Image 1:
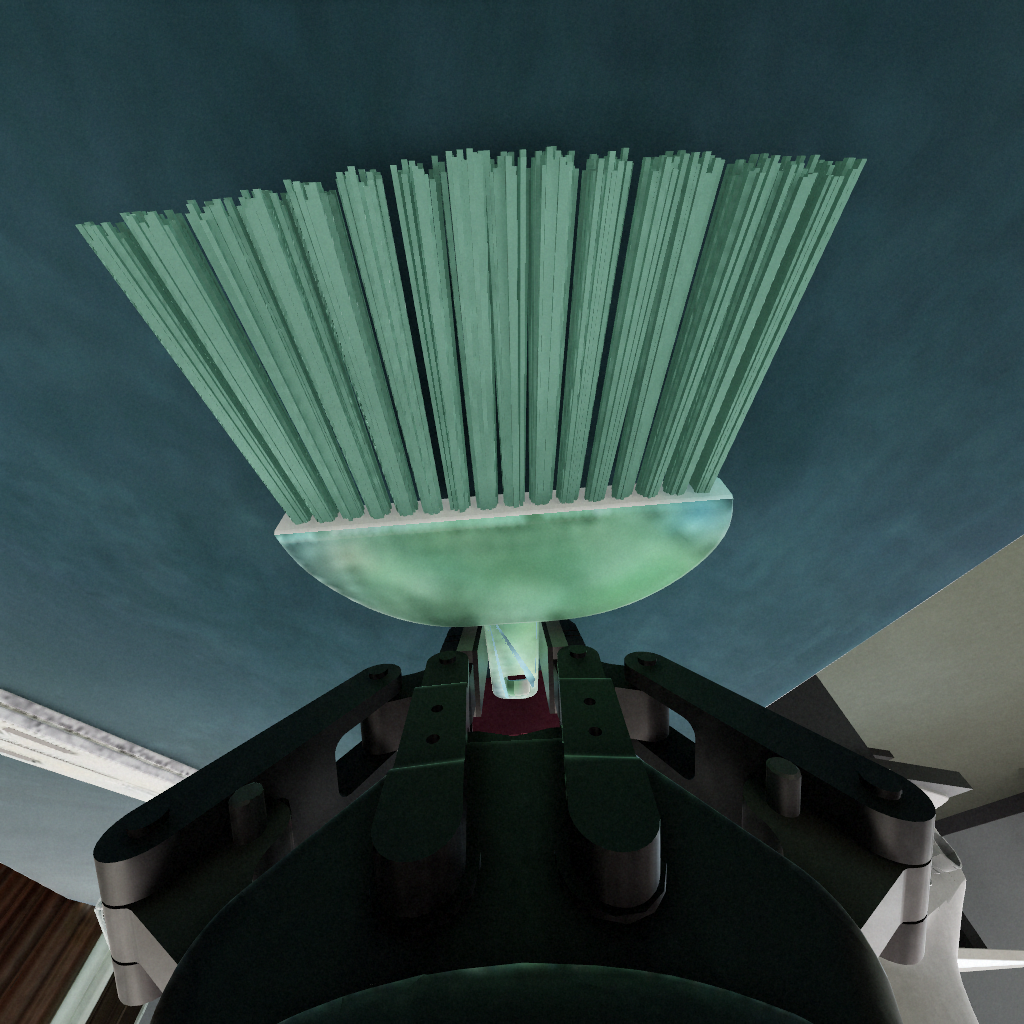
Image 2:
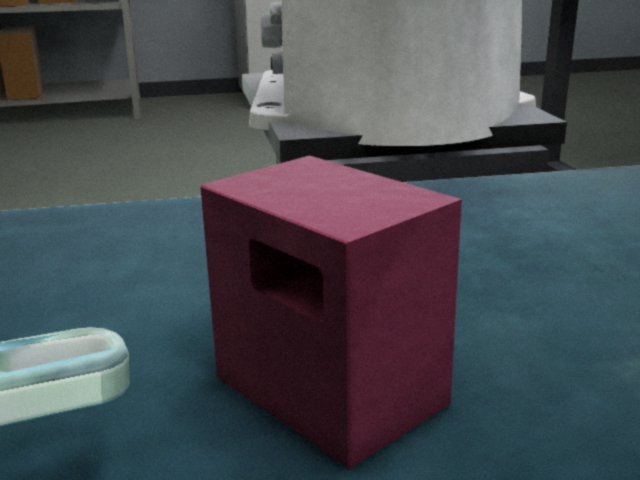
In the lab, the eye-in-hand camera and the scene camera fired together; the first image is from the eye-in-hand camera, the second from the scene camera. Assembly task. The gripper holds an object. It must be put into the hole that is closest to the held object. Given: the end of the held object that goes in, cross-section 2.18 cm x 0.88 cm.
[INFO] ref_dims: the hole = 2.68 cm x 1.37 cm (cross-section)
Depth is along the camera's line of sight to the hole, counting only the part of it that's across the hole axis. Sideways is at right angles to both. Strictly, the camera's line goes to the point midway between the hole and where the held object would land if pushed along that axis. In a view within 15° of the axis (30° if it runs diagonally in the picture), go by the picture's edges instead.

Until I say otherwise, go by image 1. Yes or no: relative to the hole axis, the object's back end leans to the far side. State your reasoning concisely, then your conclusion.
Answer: Leading end at (516, 690)
50 mm back along its center line: (513, 640)
If it were straight, that would be at (490, 631)
The difference has a component of 17.7 px to the near side
At about 1.95 px/mm, that's 17.7 / 1.95 = 9.1 mm
Its back end leans asin(9.1 / 50) = 10° that way, so its leading end points to the far side
=> No

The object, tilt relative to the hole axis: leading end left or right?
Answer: Left

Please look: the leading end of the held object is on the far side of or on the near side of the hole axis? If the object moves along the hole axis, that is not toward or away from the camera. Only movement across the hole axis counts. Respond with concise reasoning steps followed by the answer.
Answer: Image 1: leading end at (516, 690), hole at (506, 749)
Image 2: leading end at (126, 356), hole at (284, 279)
Let g be the gap along the axis, d the offset away from image 1's camera, and s the offset to the right in image 1
s ≈ 17.0 mm
In image 1 it looks 18.1 mm out along the axis: 0.42 g + 0.9 d - 0.08 s = 18.1
In image 2 it looks 39.1 mm out along the axis: 0.83 g + 0.06 d + 0.56 s = 39.1
Solving: g = 35.3 mm, d = 5.2 mm
=> Far side
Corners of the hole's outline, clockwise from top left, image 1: (483, 738), (530, 732), (532, 760), (482, 766)
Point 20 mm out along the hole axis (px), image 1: (497, 732)
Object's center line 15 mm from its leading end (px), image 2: (56, 370)
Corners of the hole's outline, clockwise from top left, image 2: (248, 236), (322, 269), (323, 324), (251, 287)
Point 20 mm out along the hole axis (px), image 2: (213, 306)
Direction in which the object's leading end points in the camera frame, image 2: [0.85, -0.11, 0.51]
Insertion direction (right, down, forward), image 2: [0.74, -0.27, 0.62]
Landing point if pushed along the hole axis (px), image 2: (252, 304)
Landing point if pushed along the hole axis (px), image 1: (529, 723)
